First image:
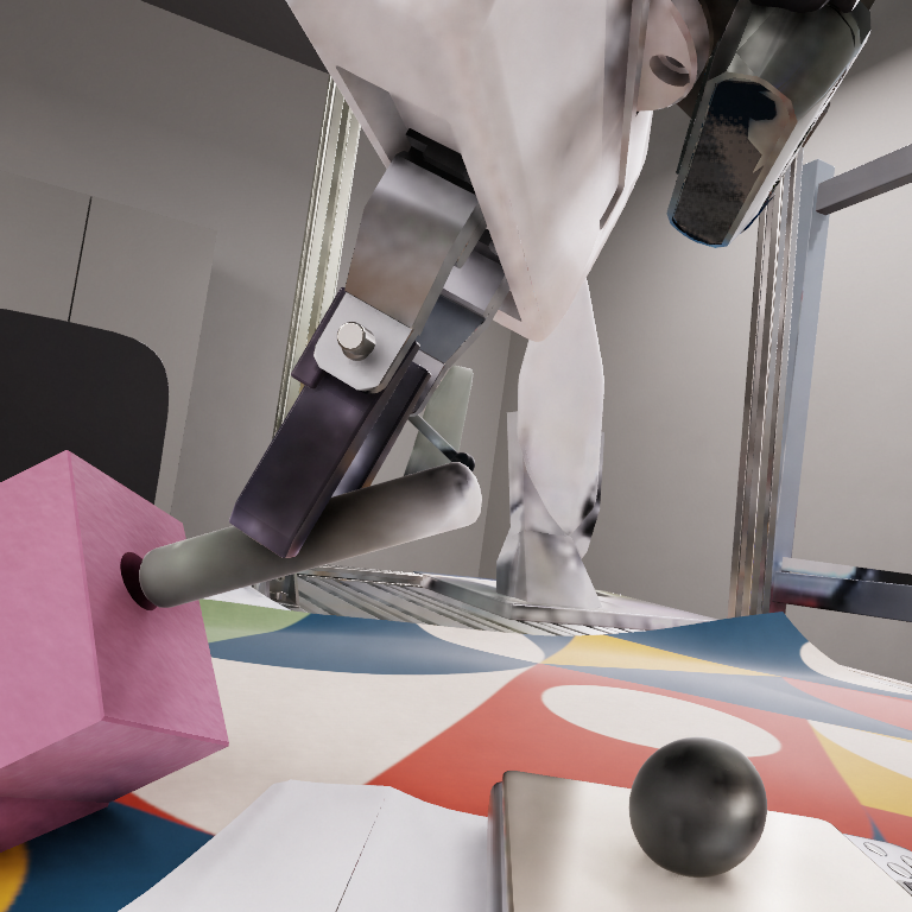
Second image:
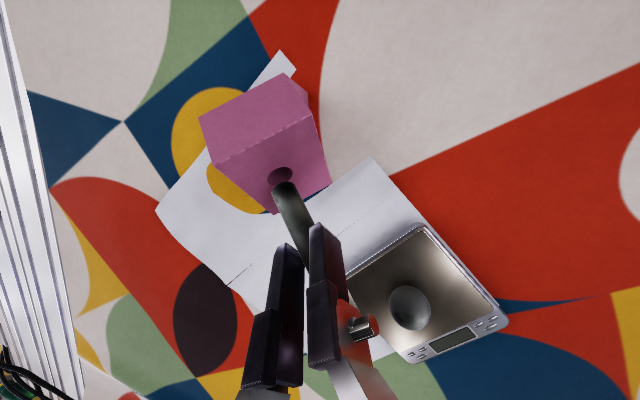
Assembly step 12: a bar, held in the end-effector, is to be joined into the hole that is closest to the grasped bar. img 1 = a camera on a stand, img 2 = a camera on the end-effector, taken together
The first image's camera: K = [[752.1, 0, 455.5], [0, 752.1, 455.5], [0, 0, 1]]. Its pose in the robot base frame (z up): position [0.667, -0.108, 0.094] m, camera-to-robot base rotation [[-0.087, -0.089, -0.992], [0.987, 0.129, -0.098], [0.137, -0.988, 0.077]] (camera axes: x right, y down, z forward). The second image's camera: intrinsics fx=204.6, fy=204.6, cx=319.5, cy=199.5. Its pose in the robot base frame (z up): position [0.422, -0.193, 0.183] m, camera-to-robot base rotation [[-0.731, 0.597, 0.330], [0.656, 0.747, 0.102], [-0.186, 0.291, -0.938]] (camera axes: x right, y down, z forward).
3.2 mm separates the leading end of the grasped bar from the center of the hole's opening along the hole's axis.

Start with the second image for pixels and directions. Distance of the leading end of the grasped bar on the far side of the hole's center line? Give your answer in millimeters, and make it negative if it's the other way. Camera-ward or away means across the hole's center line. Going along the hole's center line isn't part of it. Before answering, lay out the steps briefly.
The second image: leading end at (280, 184), hole at (280, 176)
The first image: leading end at (147, 582), hole at (140, 581)
Let g be the gap along the axis, d the offset away from the second image's camera, and s the offset to the right in the second image
s ≈ -1.8 mm
In the second image it looks 4.3 mm out along the axis: 0.81 g + 0.59 d + 0.01 s = 4.3
In the first image it looks 1.4 mm out along the axis: 0.89 g - 0.28 d + 0.35 s = 1.4
Solving: g = 3.2 mm, d = 2.9 mm
Answer: 2.9
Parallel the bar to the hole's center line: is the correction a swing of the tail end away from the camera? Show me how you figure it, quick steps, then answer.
Leading end at (280, 184)
30 mm back along its center line: (301, 227)
If it were straight, that would be at (300, 224)
The difference has a component of 3.9 px away from the camera
At about 0.64 px/mm, that's 3.9 / 0.64 = 6.1 mm
Its tail end leans asin(6.1 / 30) = 12° that way, so its leading end points toward the camera
Answer: no
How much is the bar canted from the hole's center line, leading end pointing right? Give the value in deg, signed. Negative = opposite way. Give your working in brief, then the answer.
Leading end at (280, 184)
30 mm back along its center line: (301, 227)
If it were straight, that would be at (300, 224)
The difference has a component of 0.1 px right
At about 1.77 px/mm, that's 0.1 / 1.77 = 0.1 mm
Its tail end leans asin(0.1 / 30) = 0° that way
Answer: 0
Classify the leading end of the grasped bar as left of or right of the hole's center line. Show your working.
Leading end at (280, 184), hole at (280, 176)
Gap along the axis ≈ 3.2 mm
Pushed straight in, it lands at (278, 180)
Its miss has a component of 2.9 px left
Scale that way ≈ 1.62 px/mm
Offset = 2.9 / 1.62 = 1.8 mm
Answer: left
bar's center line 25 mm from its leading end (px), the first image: (233, 557)
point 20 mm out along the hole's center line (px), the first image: (206, 548)
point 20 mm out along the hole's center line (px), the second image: (292, 202)
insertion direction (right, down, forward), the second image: [-0.45, -0.78, 0.43]
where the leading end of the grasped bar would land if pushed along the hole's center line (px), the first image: (136, 587)
